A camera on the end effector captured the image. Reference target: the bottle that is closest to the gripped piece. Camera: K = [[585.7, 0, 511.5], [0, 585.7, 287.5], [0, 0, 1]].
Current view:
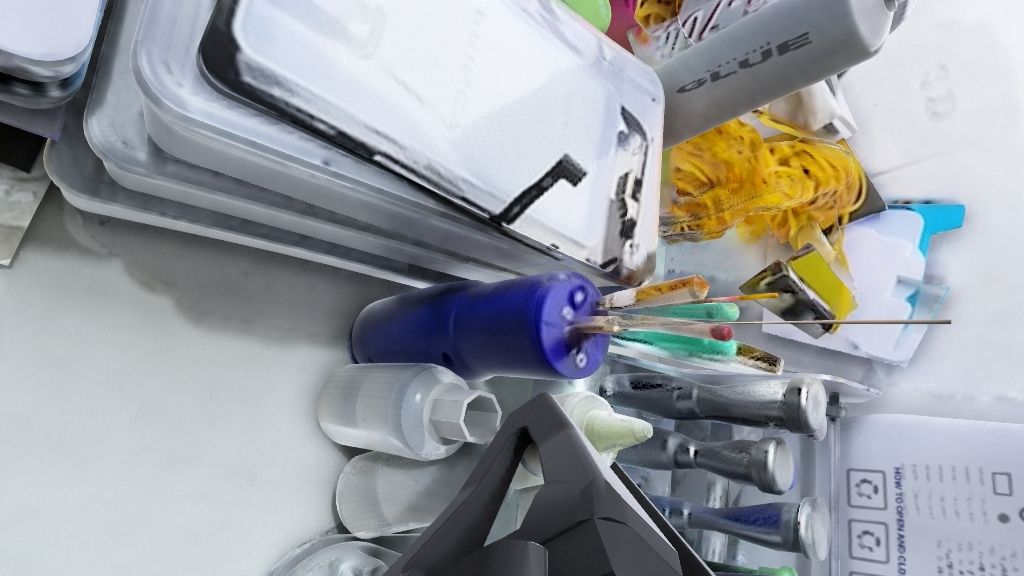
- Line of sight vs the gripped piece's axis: 42.8°
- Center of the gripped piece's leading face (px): [541, 437]
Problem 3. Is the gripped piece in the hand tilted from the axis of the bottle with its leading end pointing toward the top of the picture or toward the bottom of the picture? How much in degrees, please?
8.7° down
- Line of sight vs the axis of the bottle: 38.3°
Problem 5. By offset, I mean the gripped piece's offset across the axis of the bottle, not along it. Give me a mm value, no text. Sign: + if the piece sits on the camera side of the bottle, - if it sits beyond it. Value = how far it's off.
1.1
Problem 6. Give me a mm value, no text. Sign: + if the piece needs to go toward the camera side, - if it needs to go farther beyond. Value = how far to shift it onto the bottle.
-1.1
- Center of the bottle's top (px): [481, 417]
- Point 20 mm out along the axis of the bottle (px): [520, 421]
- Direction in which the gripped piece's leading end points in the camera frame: [-0.64, 0.25, 0.72]
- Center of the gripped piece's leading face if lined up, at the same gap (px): [544, 423]
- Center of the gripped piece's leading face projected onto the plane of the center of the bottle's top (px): [477, 429]
